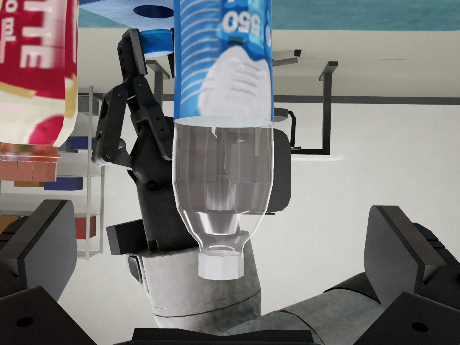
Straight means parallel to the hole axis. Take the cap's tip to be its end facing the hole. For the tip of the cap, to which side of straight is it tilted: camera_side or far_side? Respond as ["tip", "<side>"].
["tip", "camera_side"]

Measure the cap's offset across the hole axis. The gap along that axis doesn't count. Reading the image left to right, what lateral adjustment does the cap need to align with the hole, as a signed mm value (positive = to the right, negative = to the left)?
+1.3 mm

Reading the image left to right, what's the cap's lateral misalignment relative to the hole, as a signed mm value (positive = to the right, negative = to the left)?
-1.3 mm

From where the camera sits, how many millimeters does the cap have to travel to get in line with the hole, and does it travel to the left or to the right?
1.3 mm, to the right

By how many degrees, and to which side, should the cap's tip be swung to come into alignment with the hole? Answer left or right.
10 degrees, right
